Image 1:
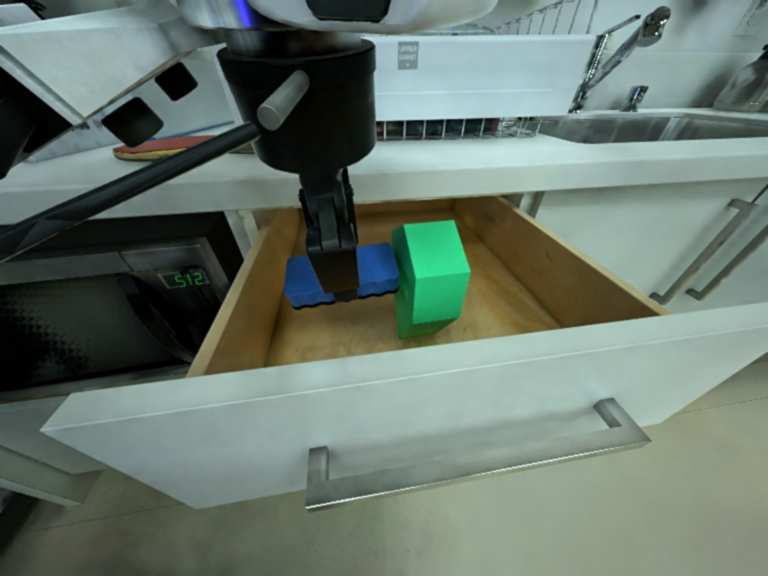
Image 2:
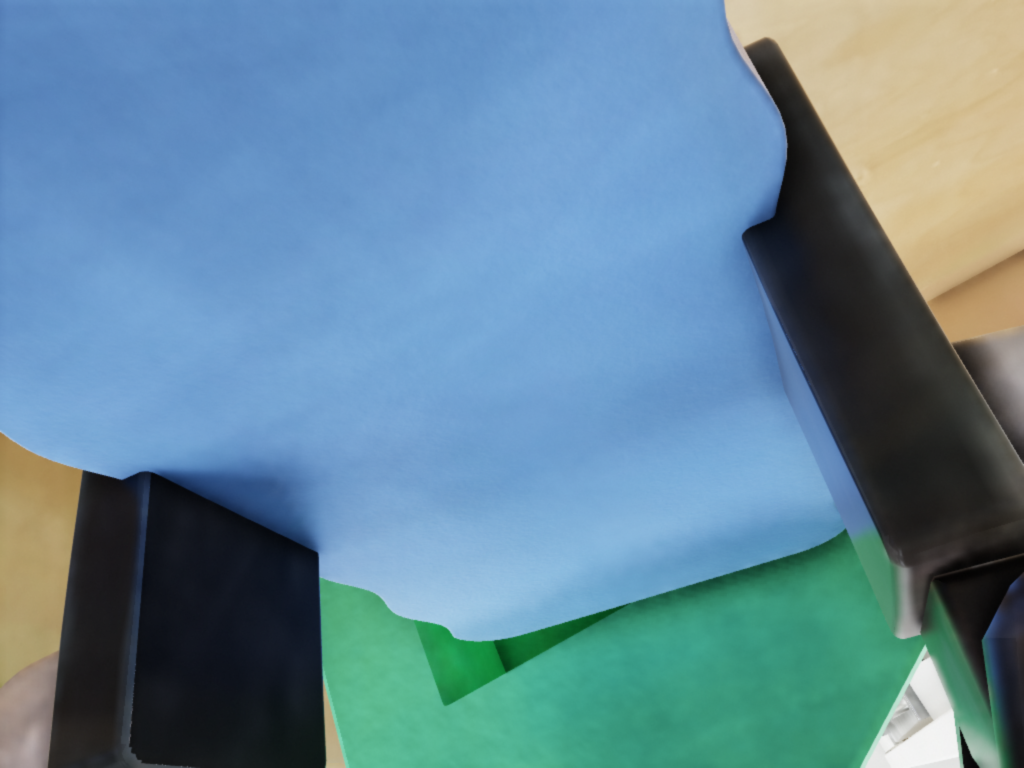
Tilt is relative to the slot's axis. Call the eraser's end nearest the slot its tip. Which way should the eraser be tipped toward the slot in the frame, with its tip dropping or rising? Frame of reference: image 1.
dropping
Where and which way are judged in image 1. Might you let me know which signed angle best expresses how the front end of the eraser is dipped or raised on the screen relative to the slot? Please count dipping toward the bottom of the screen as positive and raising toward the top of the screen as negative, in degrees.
-3°
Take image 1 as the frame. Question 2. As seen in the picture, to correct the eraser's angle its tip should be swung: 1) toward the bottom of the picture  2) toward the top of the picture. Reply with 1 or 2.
1
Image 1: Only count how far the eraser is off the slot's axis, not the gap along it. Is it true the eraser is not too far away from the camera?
No
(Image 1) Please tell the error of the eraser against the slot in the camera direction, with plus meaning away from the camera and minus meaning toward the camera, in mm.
+6.6 mm
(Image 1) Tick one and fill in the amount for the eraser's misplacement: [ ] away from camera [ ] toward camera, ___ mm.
Away from camera, 6.6 mm
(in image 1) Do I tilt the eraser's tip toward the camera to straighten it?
No.
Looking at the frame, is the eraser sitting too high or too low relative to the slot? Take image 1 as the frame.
Too high
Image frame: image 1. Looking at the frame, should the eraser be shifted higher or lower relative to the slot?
Lower
